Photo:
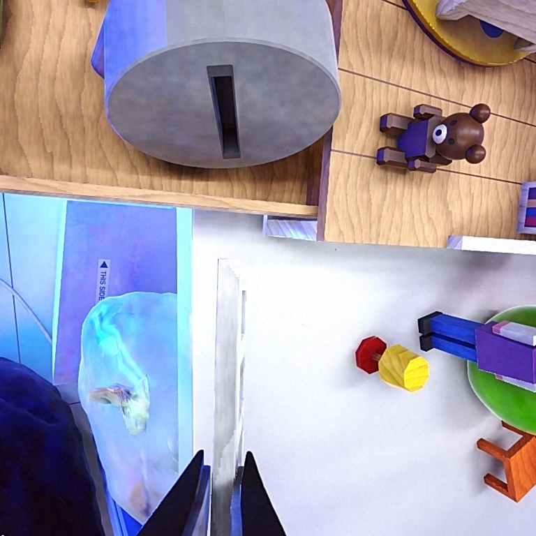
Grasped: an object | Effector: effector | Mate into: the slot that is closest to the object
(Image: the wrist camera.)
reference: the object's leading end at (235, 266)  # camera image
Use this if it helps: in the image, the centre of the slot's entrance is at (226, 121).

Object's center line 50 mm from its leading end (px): (230, 454)
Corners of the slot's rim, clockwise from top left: (210, 76), (231, 75), (238, 152), (223, 153)
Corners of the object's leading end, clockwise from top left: (217, 257), (240, 258), (247, 272), (232, 272)
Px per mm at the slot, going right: 3.1
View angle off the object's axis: 85.3°
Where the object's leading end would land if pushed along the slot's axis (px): (223, 101)
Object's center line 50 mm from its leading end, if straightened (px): (248, 460)
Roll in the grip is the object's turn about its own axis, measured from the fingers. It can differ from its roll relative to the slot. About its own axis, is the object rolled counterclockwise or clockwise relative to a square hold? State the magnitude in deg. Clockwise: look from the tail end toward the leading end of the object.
Clockwise, 0.8°
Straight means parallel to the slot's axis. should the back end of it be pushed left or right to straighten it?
right
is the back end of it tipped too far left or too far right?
left
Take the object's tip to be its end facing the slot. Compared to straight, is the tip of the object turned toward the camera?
Yes
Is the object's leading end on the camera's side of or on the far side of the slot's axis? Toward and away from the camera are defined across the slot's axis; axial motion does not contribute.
Camera's side
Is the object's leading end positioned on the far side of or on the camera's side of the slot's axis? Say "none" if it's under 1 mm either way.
Camera's side
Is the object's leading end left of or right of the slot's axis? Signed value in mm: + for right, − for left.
-1
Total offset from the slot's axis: 11 mm
